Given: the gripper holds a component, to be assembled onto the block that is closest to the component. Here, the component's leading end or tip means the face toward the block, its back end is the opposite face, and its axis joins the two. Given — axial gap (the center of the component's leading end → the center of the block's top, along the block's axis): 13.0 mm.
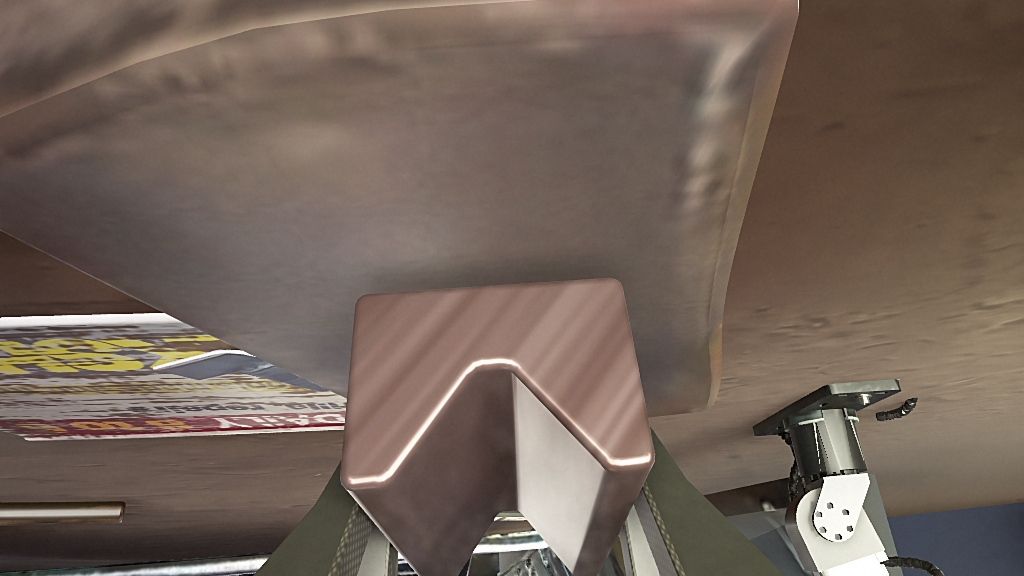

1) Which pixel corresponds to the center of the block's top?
(503, 353)

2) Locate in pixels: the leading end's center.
(499, 391)

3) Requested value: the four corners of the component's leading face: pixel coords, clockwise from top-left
(355, 291), (620, 274), (584, 450), (426, 461)

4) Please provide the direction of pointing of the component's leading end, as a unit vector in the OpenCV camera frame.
[-0.06, -0.83, 0.56]

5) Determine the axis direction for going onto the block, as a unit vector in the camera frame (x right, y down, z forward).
[-0.06, -0.91, 0.40]

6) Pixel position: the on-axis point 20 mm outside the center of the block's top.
(507, 424)

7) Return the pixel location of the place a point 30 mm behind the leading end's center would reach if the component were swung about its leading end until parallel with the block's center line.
(506, 513)

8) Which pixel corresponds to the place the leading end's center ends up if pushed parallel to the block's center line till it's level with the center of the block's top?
(496, 343)

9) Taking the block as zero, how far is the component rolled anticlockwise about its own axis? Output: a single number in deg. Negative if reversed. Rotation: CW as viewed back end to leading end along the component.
-12

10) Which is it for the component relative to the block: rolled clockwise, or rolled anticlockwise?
Clockwise

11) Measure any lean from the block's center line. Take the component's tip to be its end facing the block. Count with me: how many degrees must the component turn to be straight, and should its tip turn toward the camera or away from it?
10 degrees, toward the camera.

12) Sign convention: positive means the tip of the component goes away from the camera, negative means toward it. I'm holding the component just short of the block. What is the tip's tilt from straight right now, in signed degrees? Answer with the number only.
10

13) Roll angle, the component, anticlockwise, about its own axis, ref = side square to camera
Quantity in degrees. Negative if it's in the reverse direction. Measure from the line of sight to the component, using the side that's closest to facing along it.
1

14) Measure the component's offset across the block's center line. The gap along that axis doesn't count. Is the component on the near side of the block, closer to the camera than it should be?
Yes

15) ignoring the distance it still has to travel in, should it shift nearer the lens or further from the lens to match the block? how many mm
further from the lens, 8.8 mm
